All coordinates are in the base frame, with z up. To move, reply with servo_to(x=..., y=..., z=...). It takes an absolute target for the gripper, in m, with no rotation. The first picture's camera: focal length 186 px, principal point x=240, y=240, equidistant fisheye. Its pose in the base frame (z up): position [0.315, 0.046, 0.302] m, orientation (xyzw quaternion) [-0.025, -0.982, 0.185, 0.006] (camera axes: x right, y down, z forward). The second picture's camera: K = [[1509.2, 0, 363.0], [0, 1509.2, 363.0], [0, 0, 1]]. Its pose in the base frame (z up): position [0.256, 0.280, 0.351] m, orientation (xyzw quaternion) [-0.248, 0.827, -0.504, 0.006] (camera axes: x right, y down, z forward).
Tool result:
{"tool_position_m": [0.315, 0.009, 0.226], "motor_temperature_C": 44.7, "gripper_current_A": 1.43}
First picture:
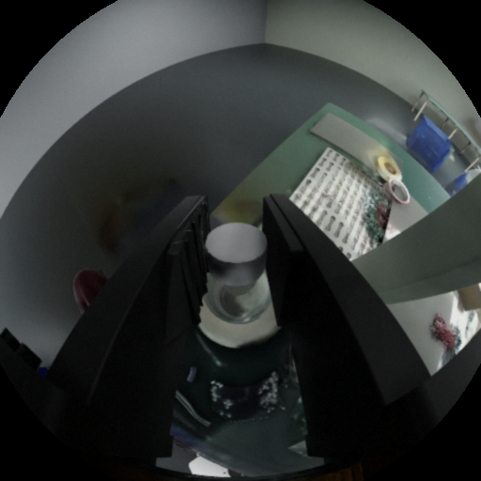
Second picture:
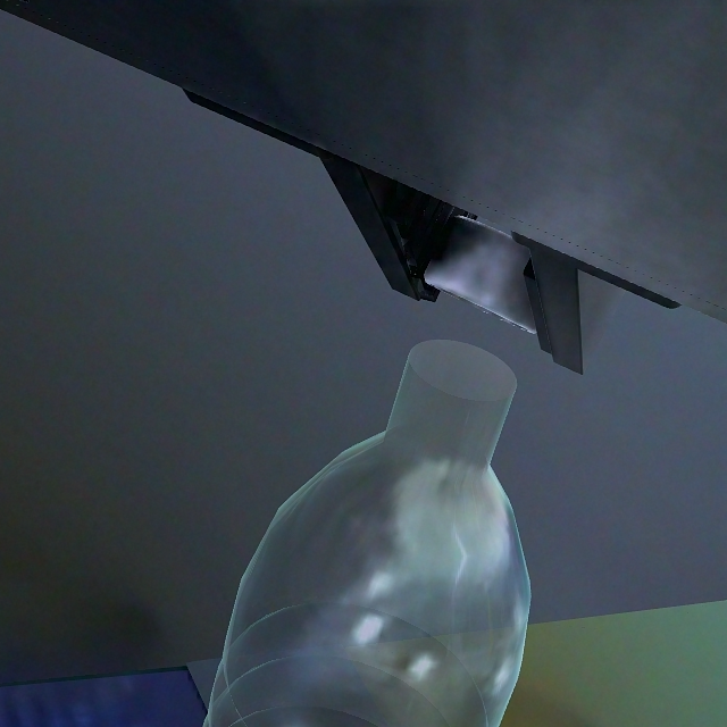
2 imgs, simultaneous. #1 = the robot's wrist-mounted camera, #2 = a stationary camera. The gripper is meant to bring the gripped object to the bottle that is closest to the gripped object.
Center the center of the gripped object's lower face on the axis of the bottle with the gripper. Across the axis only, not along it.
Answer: servo_to(x=0.314, y=0.009, z=0.226)
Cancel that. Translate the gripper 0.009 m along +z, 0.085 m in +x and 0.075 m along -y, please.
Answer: servo_to(x=0.400, y=-0.066, z=0.235)
